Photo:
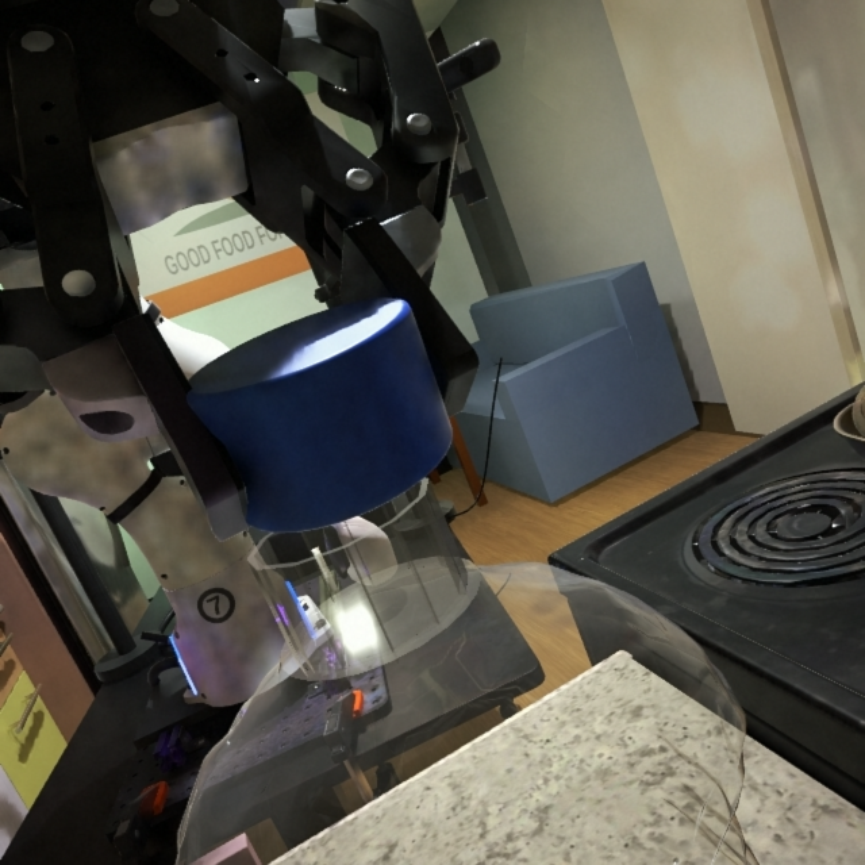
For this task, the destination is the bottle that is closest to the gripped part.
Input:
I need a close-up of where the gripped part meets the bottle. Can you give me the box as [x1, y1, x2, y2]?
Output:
[150, 250, 560, 660]
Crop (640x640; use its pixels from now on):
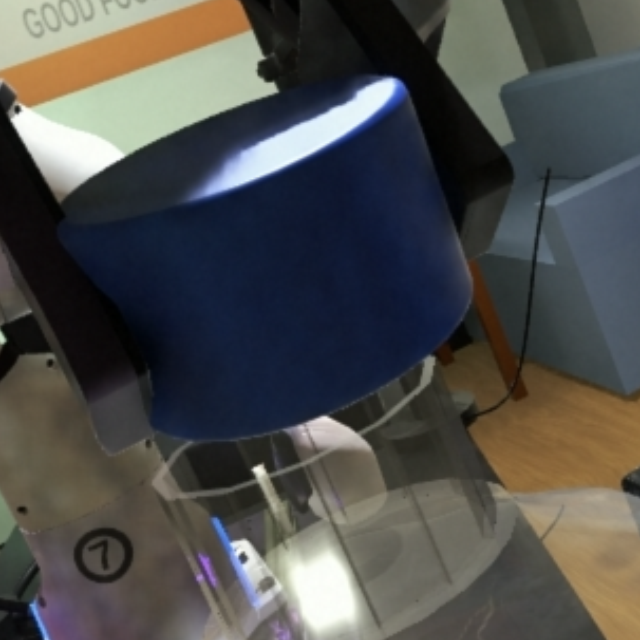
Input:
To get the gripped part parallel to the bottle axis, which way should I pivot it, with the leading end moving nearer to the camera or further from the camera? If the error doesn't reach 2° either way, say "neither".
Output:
nearer
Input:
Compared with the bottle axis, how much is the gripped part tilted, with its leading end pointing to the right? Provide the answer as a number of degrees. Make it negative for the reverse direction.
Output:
-0.3
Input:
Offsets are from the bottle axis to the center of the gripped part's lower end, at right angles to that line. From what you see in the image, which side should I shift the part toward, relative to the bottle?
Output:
The left
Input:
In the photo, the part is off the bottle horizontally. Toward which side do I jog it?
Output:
The left side
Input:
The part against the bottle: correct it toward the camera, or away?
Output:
toward the camera
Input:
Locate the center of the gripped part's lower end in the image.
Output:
[309, 344]
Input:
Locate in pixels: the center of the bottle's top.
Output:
[295, 419]
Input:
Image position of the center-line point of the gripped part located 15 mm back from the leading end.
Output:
[262, 233]
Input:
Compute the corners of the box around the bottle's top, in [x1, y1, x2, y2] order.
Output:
[152, 351, 435, 499]
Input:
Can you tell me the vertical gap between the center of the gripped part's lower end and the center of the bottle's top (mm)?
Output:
7.2 mm
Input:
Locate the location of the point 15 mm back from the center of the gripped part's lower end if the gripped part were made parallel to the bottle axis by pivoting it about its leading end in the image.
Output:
[259, 229]
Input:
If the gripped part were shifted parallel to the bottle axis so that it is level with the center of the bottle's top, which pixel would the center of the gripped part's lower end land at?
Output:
[333, 397]
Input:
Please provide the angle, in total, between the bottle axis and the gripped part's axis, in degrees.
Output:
10.4°
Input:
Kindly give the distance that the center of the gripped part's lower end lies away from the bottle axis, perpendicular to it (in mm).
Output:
5.5 mm
